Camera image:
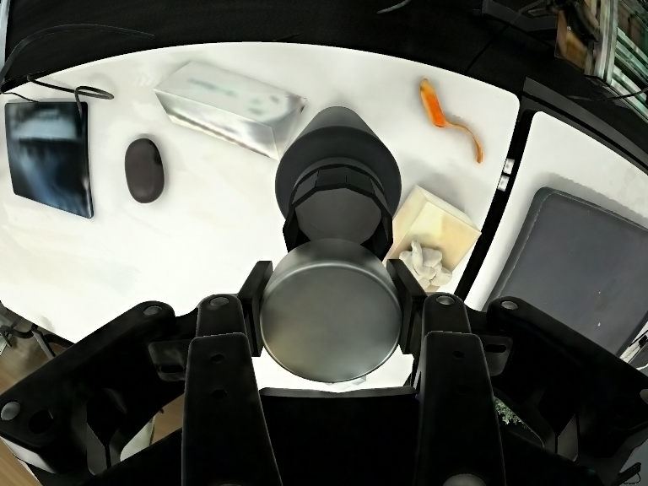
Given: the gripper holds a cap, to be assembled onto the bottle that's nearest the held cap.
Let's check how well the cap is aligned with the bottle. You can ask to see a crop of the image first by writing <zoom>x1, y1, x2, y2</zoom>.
<zoom>220, 100, 470, 350</zoom>
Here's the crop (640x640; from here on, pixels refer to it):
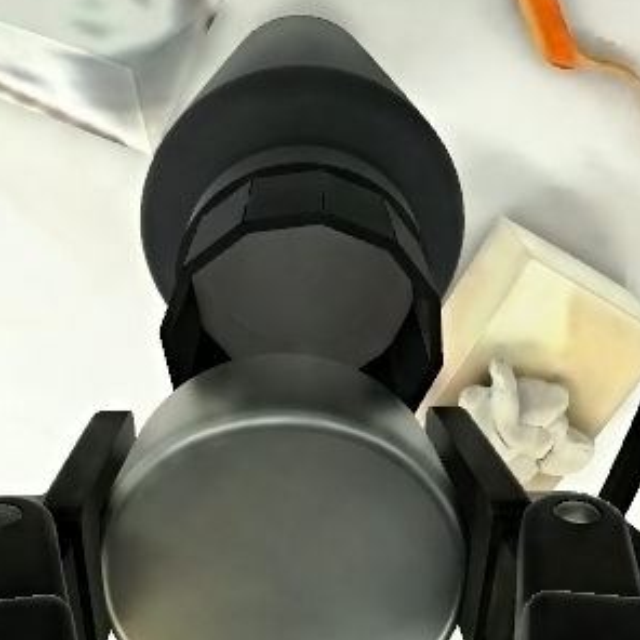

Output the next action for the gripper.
Swing the cap's back end 14.2 degrees to the far side, pivoting on its leading end. Shift the cap 2.8 mm right and 22.0 mm to the near side. Then guide it straight on.
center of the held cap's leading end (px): (282, 507)
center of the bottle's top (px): (302, 348)
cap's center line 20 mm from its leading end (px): (281, 575)
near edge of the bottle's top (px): (305, 210)
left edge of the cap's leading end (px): (124, 503)
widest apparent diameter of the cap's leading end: 317 px
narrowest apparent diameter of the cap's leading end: 282 px
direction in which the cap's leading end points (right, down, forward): [0.03, -0.27, 0.96]
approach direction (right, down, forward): [0.04, -0.50, 0.86]
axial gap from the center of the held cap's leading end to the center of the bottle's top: 11.2 mm
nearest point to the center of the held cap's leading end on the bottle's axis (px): (303, 387)
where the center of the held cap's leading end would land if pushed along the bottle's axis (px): (283, 463)
